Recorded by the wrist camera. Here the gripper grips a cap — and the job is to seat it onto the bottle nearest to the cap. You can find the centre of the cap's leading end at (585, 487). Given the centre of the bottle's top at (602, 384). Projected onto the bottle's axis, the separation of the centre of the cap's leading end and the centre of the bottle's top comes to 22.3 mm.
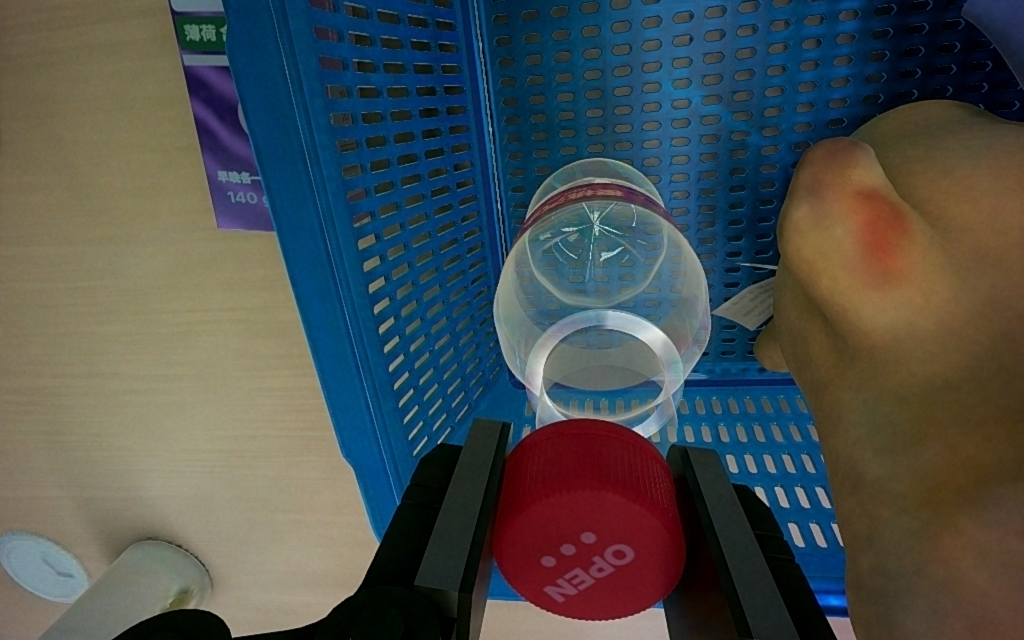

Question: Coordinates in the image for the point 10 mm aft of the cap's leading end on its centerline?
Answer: (586, 534)
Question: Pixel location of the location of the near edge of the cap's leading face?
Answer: (583, 417)
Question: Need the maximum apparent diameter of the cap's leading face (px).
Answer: 171
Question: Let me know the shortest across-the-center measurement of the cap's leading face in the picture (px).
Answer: 131
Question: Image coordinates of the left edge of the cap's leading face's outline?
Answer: (502, 486)
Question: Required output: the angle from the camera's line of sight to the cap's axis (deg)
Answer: 43
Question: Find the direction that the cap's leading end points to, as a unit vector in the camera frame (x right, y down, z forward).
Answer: [0.12, -0.42, 0.90]
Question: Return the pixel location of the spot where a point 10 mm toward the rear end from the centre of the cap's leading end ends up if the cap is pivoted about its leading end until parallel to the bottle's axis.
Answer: (585, 533)
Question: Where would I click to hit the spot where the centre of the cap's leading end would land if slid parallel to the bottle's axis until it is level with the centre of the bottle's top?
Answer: (585, 413)
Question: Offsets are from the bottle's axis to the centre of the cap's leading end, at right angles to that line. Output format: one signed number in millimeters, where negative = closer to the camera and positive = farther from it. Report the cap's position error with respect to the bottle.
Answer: 7.2
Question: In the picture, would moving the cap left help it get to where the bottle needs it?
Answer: No
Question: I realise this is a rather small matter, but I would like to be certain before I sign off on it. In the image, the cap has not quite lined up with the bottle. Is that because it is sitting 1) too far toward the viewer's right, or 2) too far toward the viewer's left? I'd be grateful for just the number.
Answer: 2
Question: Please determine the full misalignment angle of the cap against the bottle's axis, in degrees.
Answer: 1
